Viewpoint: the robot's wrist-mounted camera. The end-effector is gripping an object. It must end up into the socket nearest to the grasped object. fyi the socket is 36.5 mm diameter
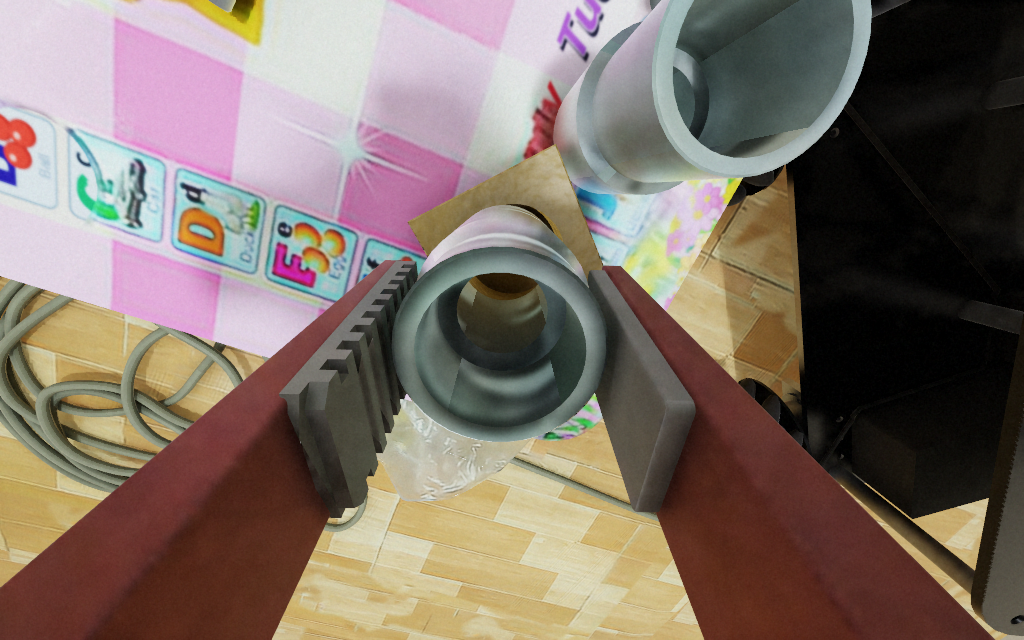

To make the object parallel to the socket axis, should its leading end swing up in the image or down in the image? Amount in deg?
1° down
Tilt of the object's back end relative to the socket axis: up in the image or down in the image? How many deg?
1° down
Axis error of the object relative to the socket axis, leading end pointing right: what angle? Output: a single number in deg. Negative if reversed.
2
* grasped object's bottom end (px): [504, 259]
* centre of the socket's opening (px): [513, 258]
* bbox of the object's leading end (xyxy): [452, 205, 555, 308]
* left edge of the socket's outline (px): [461, 259]
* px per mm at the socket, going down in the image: 2.8
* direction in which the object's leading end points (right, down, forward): [-0.01, -0.36, 0.93]
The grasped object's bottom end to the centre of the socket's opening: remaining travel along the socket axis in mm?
Unclear when looking along the axis: roughly 0 to 8 mm. A side view would help.
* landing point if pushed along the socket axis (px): [504, 258]
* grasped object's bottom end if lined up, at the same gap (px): [514, 259]
